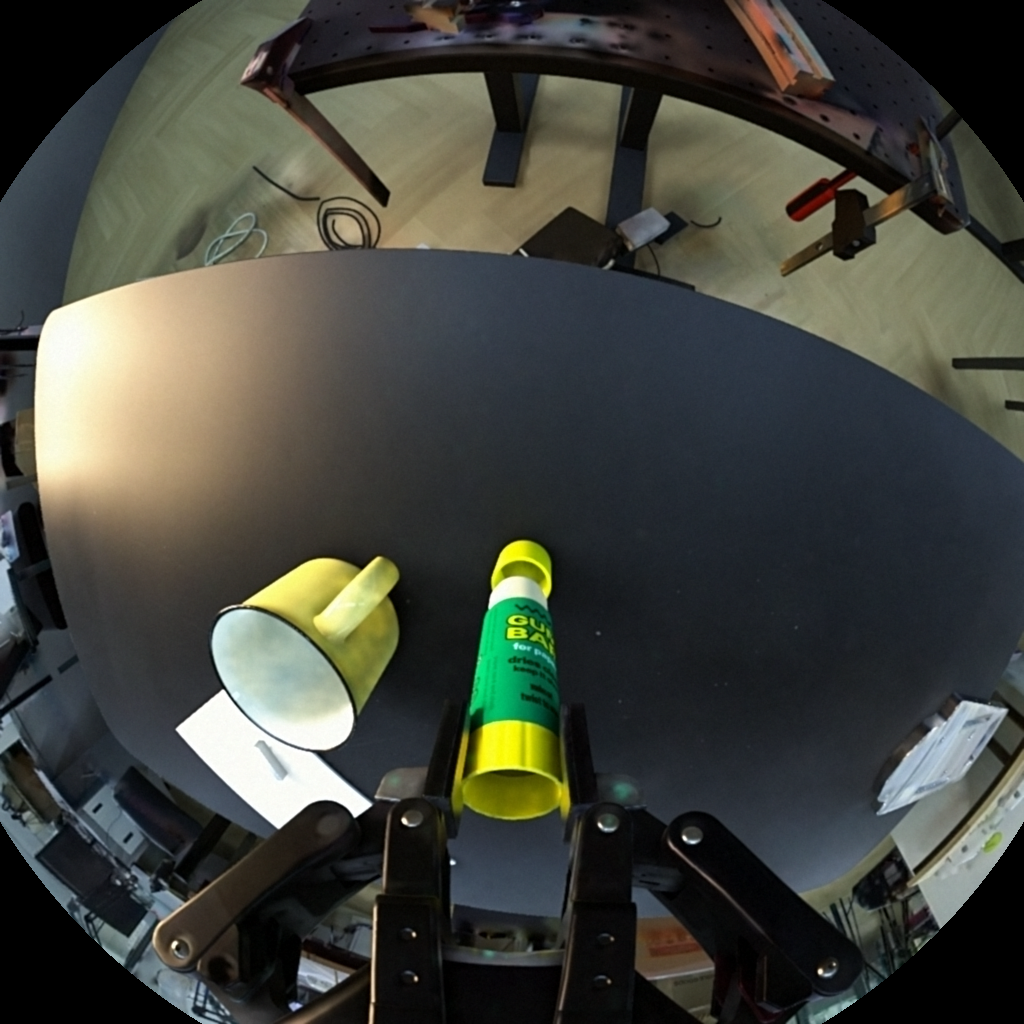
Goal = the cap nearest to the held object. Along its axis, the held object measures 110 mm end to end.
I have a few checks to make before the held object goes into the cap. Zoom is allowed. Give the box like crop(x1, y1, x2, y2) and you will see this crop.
crop(370, 490, 650, 770)
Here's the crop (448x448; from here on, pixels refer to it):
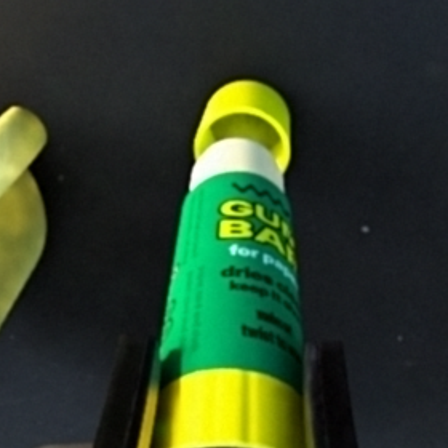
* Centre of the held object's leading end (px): (237, 173)
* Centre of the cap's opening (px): (241, 151)
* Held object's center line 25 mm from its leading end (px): (236, 219)
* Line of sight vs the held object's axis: 31°
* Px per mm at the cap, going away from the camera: 2.8
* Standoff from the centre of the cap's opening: 12.5 mm
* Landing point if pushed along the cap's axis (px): (240, 156)
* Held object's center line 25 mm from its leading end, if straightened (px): (230, 213)
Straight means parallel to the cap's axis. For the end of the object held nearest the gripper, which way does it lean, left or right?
right
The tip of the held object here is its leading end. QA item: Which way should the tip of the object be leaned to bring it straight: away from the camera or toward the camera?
The tip should be leaned 4° away from the camera.
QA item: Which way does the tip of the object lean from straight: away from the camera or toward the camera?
The tip leans 4° toward the camera.
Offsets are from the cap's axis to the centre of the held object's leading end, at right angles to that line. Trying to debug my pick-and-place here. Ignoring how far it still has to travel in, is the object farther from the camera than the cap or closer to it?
Farther
